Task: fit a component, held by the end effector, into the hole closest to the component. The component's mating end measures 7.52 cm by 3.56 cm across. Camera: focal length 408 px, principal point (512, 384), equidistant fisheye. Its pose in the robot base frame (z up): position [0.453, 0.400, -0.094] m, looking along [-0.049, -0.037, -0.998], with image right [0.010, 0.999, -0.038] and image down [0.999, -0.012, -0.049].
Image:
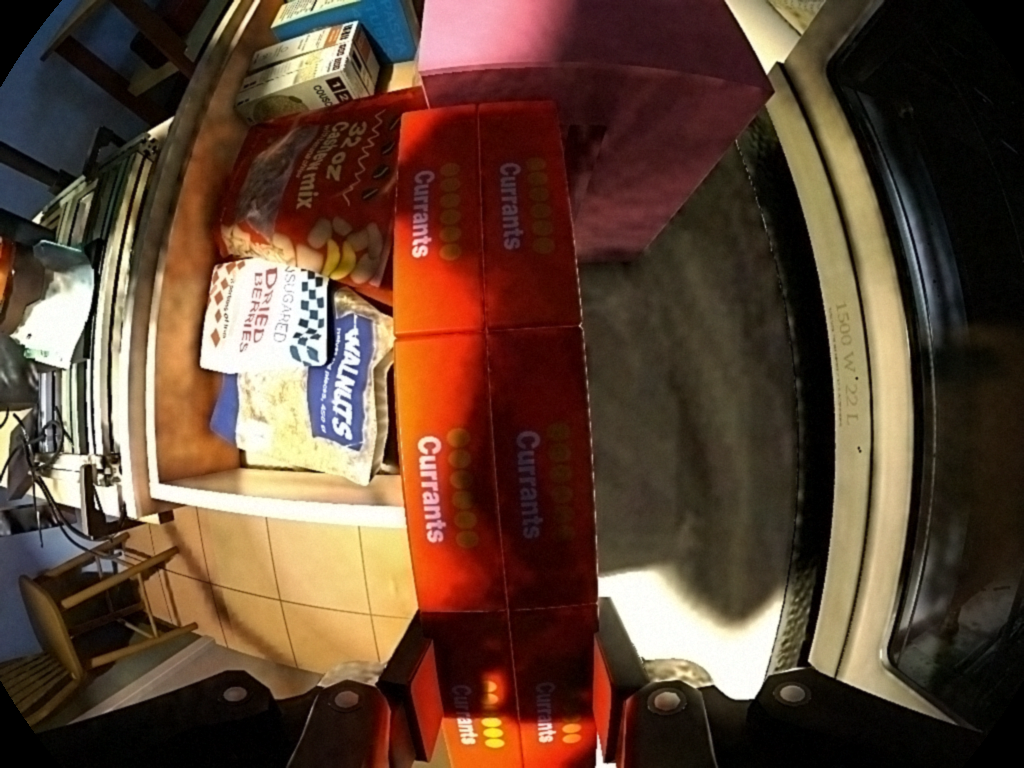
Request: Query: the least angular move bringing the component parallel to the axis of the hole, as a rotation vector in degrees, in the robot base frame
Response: [0, 0, 0]

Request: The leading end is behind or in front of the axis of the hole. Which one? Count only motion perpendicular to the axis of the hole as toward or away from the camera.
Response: in front

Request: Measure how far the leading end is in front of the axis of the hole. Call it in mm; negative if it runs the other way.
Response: 13.6

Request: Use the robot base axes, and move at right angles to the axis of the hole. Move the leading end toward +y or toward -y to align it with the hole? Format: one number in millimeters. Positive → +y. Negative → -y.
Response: 13.6

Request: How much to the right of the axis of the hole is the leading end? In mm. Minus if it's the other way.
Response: -13.6

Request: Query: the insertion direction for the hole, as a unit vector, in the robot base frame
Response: [-1.00, -0.06, 0.00]

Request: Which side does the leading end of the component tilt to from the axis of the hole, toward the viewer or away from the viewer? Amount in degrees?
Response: 0°

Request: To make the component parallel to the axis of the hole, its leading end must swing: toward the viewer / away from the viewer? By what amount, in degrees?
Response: 0°

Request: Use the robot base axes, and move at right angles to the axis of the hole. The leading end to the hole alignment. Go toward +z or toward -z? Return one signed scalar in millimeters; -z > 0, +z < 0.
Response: 13.6

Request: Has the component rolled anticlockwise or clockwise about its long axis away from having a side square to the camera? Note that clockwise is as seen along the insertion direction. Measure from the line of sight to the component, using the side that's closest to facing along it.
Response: anticlockwise

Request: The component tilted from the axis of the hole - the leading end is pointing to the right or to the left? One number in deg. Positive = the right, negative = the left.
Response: 0
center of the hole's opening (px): (531, 194)
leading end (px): (487, 182)
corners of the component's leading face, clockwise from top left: (401, 111), (555, 98), (539, 229), (449, 235)
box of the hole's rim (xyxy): [464, 125, 607, 240]
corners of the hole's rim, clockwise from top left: (464, 129), (607, 125), (570, 236), (484, 240)
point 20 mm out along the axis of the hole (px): (536, 247)
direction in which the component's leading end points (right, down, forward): [-0.06, -1.00, 0.06]
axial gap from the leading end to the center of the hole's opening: 2.2 mm
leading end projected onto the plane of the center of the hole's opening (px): (487, 176)
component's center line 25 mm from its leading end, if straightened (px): (491, 256)
